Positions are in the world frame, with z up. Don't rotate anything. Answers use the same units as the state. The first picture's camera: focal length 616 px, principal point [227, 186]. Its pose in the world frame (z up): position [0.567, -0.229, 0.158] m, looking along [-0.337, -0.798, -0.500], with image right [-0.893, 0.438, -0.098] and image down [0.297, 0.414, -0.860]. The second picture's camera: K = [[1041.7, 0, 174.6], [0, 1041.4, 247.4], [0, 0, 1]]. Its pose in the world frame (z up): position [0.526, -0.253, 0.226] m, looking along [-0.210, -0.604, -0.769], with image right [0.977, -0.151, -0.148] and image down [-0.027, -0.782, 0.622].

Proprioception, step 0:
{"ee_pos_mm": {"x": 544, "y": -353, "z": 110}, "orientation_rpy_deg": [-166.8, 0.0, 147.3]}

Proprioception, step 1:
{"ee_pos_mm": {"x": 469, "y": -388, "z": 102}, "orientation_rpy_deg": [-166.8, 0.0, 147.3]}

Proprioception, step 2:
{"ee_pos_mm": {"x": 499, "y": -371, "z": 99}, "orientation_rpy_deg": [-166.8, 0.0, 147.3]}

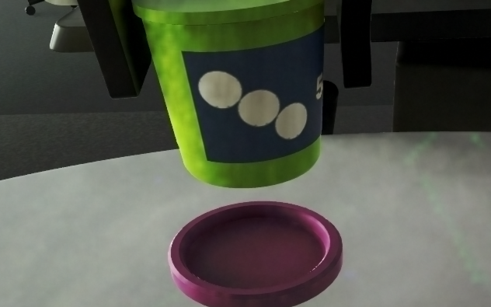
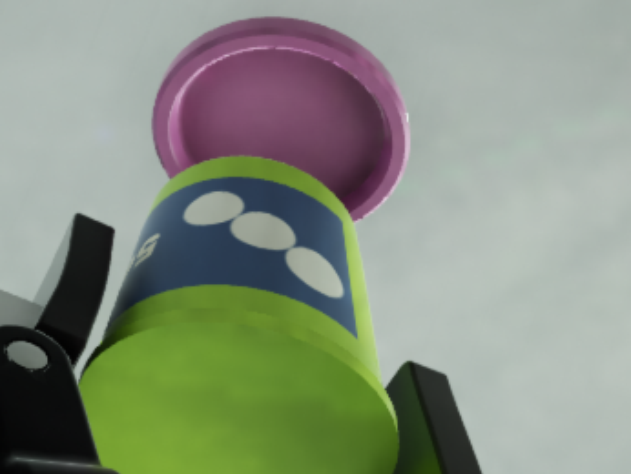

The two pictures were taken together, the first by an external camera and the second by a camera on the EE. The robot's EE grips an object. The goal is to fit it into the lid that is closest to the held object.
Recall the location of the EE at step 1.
{"x": 469, "y": -388, "z": 102}
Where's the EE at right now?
{"x": 499, "y": -371, "z": 99}
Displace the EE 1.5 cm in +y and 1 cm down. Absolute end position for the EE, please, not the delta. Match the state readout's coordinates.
{"x": 499, "y": -356, "z": 89}
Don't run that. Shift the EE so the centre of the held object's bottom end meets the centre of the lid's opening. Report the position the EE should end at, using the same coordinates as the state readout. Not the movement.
{"x": 502, "y": -368, "z": 73}
